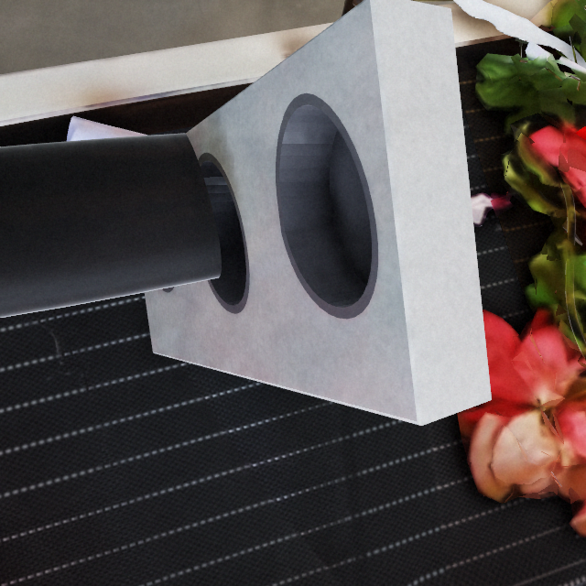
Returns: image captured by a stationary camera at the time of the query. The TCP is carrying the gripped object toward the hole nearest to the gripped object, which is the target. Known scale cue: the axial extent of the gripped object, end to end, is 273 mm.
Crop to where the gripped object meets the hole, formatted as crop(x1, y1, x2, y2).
crop(0, 30, 350, 380)
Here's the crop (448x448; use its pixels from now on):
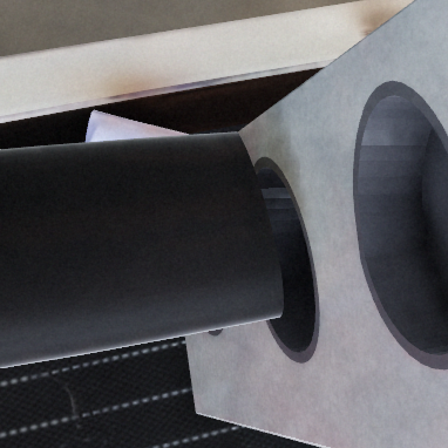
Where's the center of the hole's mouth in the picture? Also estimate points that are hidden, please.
(279, 259)
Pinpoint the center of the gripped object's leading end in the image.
(261, 224)
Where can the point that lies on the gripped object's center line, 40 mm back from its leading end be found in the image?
(76, 250)
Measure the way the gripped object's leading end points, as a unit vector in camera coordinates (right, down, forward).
[0.94, -0.18, 0.29]
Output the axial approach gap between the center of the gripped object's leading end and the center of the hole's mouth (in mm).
5 mm
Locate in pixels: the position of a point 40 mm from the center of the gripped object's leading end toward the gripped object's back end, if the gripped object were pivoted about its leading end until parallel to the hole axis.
(76, 235)
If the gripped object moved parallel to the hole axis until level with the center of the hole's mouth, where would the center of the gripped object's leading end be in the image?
(280, 223)
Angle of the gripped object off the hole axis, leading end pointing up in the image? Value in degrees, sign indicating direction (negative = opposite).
4
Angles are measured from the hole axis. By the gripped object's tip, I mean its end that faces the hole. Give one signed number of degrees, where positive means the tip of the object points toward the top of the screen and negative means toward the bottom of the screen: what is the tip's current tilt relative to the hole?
4
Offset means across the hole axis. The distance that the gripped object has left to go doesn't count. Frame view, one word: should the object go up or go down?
down
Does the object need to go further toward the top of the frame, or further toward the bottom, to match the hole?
Further toward the bottom
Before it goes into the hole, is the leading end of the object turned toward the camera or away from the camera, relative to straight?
toward
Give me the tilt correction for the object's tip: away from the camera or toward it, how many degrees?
Away from the camera, 14°
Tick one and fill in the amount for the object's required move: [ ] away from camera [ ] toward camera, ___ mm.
Away from camera, 2 mm
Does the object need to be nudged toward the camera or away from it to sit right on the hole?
Away from it
